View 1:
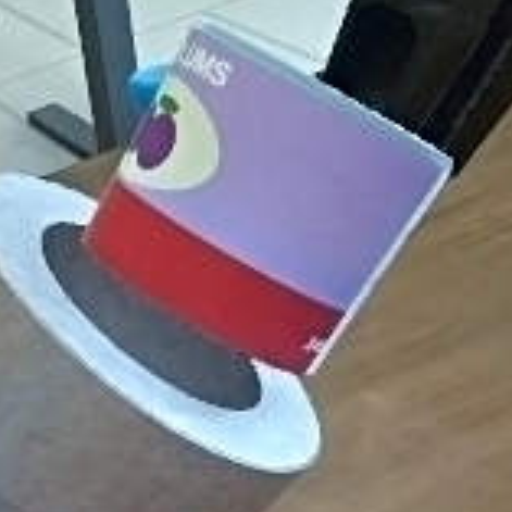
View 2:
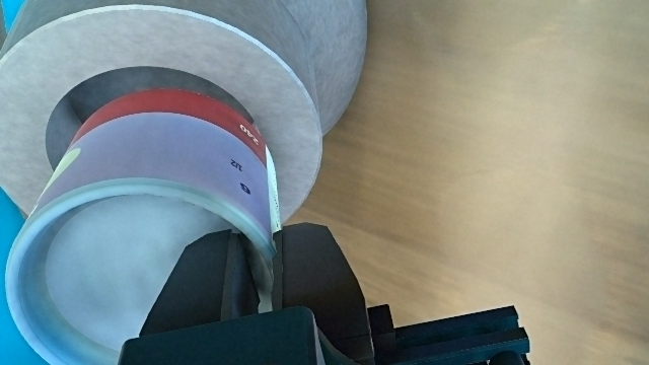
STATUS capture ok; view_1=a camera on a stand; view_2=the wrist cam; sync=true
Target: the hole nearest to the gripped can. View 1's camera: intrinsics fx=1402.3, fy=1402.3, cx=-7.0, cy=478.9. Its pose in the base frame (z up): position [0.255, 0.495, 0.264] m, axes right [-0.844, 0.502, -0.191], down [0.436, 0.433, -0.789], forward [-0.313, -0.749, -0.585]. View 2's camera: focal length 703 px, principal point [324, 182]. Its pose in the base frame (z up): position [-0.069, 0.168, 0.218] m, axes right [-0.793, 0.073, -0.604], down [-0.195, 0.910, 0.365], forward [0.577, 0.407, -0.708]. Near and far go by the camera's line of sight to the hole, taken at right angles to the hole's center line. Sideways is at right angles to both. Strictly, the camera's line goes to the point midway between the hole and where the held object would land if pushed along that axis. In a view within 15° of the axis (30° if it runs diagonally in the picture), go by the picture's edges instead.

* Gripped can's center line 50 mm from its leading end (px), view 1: [311, 113]
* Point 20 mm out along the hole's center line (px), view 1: [206, 249]
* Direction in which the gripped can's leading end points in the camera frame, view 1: [-0.47, 0.82, 0.32]
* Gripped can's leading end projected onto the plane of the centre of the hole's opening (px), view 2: [174, 165]
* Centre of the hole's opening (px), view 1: [153, 313]
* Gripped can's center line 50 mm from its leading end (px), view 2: [151, 286]
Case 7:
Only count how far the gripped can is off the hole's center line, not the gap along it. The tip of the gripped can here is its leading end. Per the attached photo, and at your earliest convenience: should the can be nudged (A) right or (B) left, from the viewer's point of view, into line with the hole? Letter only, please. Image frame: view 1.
B
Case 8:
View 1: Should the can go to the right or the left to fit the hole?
It should go to the left.
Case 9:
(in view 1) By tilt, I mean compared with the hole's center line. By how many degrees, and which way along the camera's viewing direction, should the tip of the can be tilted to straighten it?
9° away from the camera
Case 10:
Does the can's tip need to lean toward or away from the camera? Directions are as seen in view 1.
It needs to lean away from the camera.
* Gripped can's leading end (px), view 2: [173, 183]
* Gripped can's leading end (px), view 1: [196, 305]
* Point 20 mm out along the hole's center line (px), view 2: [151, 200]
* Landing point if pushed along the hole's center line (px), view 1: [175, 330]
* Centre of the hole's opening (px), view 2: [157, 155]
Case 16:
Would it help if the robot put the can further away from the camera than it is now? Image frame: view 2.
No
